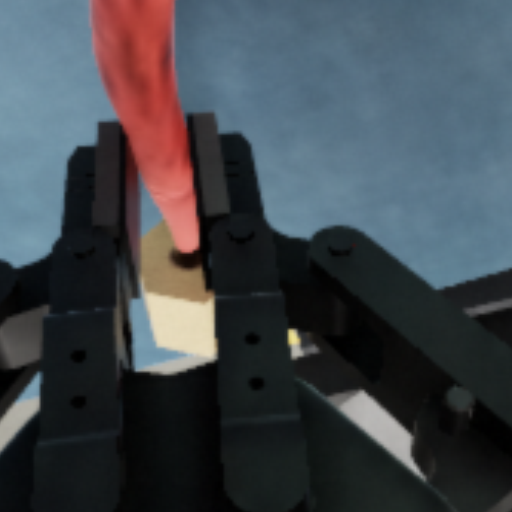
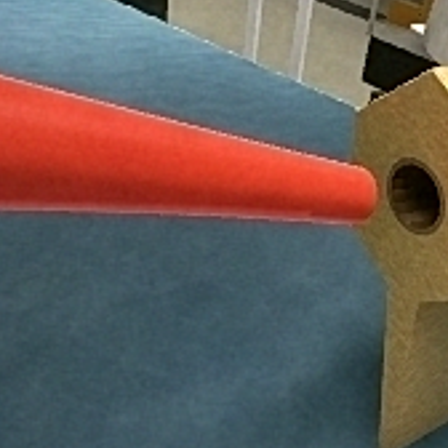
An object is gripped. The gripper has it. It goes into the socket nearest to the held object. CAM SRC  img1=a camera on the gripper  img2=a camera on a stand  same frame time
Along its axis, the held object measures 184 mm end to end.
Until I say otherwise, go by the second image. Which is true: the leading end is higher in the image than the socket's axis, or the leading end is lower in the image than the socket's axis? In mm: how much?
higher, 1 mm
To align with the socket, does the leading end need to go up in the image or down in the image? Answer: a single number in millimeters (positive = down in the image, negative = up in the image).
1
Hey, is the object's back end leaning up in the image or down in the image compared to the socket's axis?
up
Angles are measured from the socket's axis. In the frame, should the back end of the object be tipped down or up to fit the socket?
down
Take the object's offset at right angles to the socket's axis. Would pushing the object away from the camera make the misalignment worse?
No
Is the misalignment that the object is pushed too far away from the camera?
No
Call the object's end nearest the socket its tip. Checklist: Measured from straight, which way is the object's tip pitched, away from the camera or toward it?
The tip is pitched 10° away from the camera.
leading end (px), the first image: (187, 240)
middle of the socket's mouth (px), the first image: (189, 255)
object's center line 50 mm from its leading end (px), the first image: (176, 179)
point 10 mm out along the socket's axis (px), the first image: (187, 238)
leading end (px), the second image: (356, 196)
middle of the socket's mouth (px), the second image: (414, 196)
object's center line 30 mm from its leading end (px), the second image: (132, 161)
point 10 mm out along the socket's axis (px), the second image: (363, 205)
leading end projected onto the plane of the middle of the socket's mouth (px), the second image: (417, 186)
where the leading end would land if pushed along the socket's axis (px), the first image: (189, 260)
